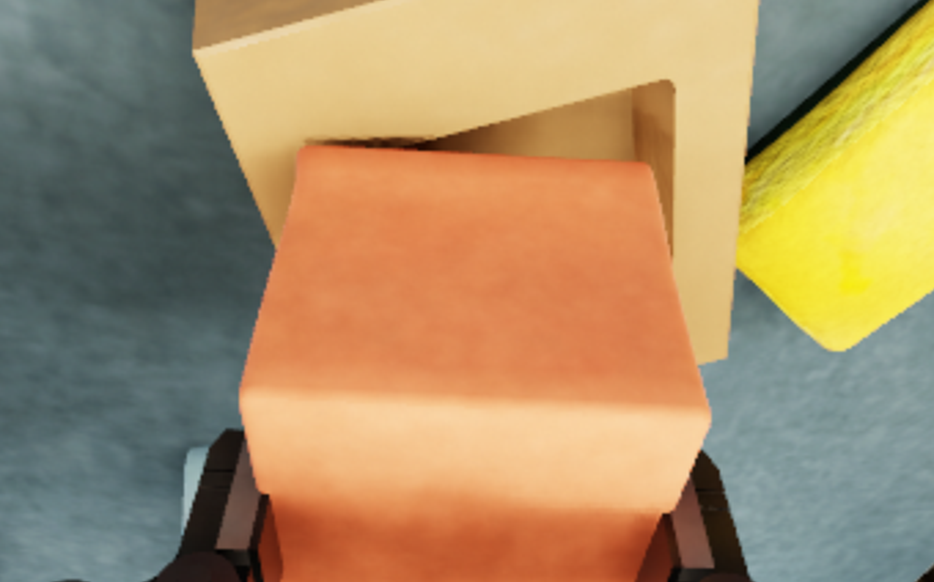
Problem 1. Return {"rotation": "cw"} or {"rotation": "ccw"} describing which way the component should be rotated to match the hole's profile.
{"rotation": "ccw"}
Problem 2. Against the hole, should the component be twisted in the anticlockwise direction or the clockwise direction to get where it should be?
anticlockwise
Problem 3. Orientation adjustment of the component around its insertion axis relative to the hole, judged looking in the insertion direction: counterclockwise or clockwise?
counterclockwise
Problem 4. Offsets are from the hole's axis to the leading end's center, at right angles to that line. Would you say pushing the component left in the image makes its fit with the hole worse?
Yes
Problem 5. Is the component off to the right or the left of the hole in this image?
The left
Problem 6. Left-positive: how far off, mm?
13.2 mm
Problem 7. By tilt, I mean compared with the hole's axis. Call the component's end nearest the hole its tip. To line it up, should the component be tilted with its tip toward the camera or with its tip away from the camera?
Tilt it 3° with its tip toward the camera.
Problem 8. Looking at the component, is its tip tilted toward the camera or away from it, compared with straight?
away
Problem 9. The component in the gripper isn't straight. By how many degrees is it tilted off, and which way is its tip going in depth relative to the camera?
3°, tip away from the camera
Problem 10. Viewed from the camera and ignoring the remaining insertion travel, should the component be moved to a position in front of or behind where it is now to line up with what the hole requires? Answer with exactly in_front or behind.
behind
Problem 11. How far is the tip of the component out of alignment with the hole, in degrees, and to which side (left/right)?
9 degrees, right
